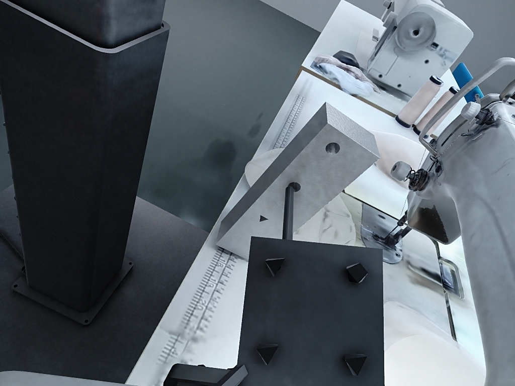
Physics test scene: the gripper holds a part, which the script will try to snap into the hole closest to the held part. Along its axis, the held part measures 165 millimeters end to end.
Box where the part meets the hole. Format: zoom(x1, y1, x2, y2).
zoom(250, 130, 350, 230)
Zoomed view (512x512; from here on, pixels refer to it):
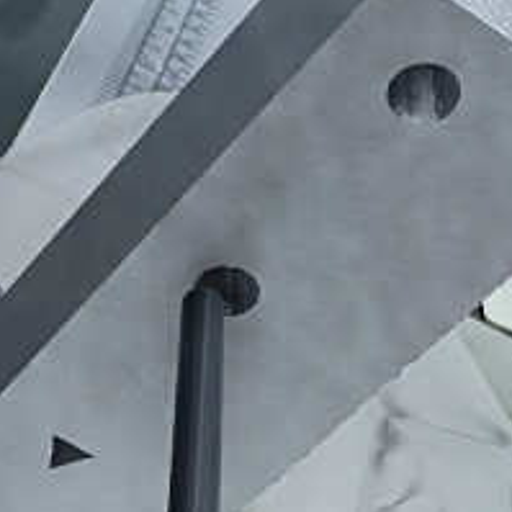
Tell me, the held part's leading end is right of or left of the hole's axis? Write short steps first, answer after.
Leading end at (202, 306), hole at (226, 291)
Gap along the axis ≈ 3.4 mm
Pushed straight in, it lands at (203, 292)
Its miss has a component of 22.7 px left
Scale that way ≈ 6.18 px/mm
Offset = 22.7 / 6.18 = 3.7 mm
Answer: Left
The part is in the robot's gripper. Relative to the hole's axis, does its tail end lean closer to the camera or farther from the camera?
Closer
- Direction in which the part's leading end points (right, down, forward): [0.10, -0.50, 0.86]
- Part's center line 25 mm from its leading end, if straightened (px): (196, 414)
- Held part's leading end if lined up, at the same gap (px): (225, 305)
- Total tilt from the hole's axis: 11 degrees
